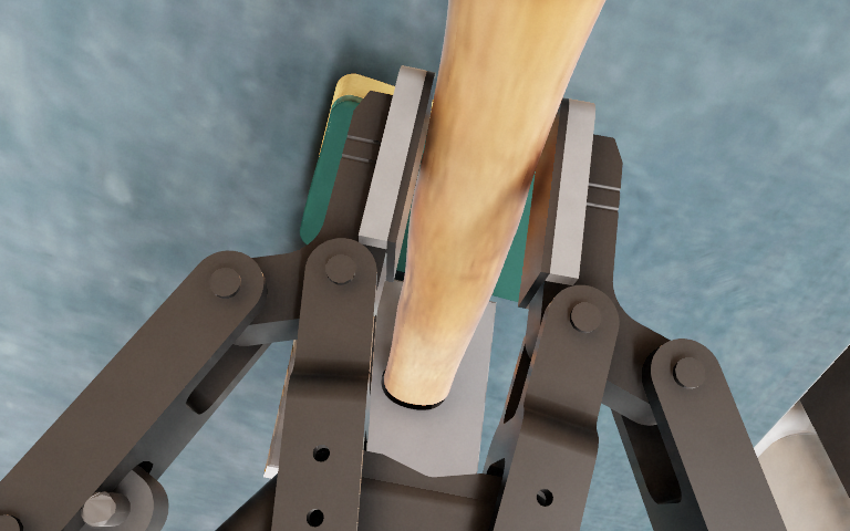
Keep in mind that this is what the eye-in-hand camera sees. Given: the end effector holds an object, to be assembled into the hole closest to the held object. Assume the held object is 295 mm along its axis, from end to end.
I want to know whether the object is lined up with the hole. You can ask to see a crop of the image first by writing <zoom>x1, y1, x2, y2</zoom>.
<zoom>330, 230, 550, 450</zoom>
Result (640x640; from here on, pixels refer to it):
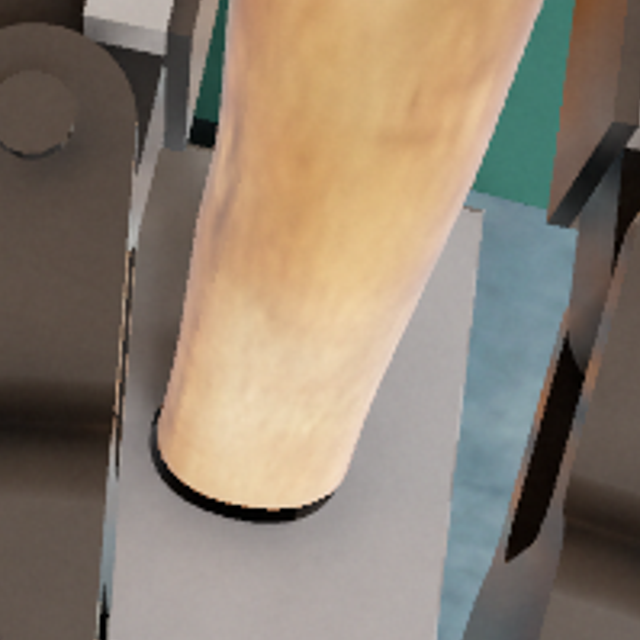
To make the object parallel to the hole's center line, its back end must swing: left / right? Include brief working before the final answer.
Leading end at [253, 442]
50 mm back along its center line: [280, 338]
If it were straight, that would be at [343, 358]
The difference has a component of 61.4 px left
At about 7.71 px/mm, that's 61.4 / 7.71 = 8.0 mm
Its back end leans asin(8.0 / 50) = 9° that way, so its leading end points right
So: right
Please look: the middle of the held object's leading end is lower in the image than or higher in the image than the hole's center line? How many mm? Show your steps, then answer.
Leading end at [253, 442], hole at [246, 450]
Gap along the axis ≈ 5.0 mm
Pushed straight in, it lands at [246, 449]
Its miss has a component of 0.3 px toward the top of the picture
Scale that way ≈ 6.63 px/mm
Offset = 0.3 / 6.63 = 0.0 mm
So: 0.0 mm
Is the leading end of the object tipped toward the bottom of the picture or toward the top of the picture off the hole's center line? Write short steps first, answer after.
Leading end at [253, 442]
50 mm back along its center line: [280, 338]
If it were straight, that would be at [343, 358]
The difference has a component of 18.5 px toward the top of the picture
At about 7.73 px/mm, that's 18.5 / 7.73 = 2.4 mm
Its back end leans asin(2.4 / 50) = 3° that way, so its leading end points toward the bottom of the picture
So: down
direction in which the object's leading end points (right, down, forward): [-0.08, 0.41, 0.91]
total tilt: 10°
